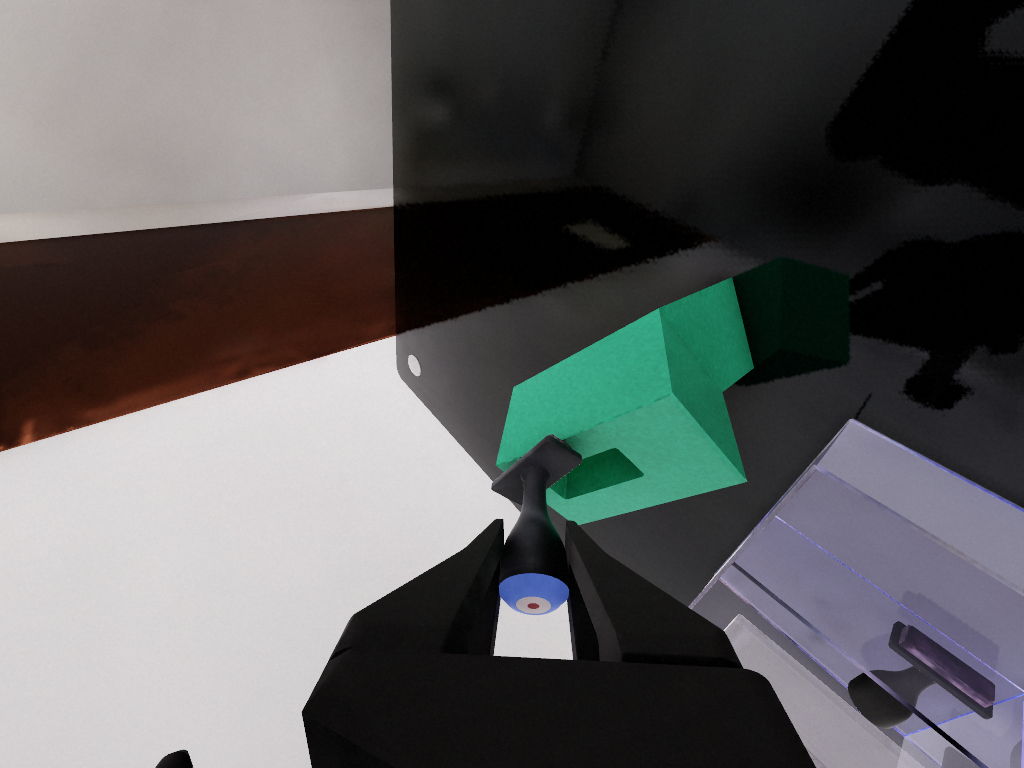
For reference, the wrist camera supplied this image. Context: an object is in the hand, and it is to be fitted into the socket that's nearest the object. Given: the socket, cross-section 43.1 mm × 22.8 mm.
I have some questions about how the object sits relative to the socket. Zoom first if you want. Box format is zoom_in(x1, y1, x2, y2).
zoom_in(310, 300, 660, 650)
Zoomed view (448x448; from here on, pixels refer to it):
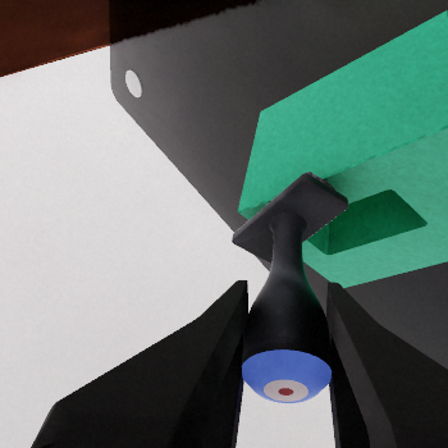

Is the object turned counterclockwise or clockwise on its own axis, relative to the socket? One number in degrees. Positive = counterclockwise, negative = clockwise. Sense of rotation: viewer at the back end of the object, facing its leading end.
10.8

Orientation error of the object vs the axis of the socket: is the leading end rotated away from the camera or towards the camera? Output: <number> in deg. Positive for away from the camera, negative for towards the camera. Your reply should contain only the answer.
7.9

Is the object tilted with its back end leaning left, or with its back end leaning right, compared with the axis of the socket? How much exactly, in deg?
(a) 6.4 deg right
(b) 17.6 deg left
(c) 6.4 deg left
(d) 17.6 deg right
a

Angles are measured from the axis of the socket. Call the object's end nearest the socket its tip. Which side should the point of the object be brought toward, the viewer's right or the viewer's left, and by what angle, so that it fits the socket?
The viewer's right, 6.4°

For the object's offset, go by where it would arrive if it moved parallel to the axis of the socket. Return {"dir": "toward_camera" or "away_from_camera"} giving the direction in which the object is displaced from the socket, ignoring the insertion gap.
{"dir": "toward_camera"}

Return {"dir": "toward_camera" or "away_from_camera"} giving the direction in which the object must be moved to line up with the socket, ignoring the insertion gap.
{"dir": "away_from_camera"}
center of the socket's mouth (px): (356, 225)
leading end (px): (288, 205)
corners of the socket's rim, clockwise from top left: (288, 225), (391, 188), (429, 224), (327, 256)
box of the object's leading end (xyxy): [243, 168, 336, 238]
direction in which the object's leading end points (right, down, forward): [0.06, -0.59, 0.80]
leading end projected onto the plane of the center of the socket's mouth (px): (289, 196)
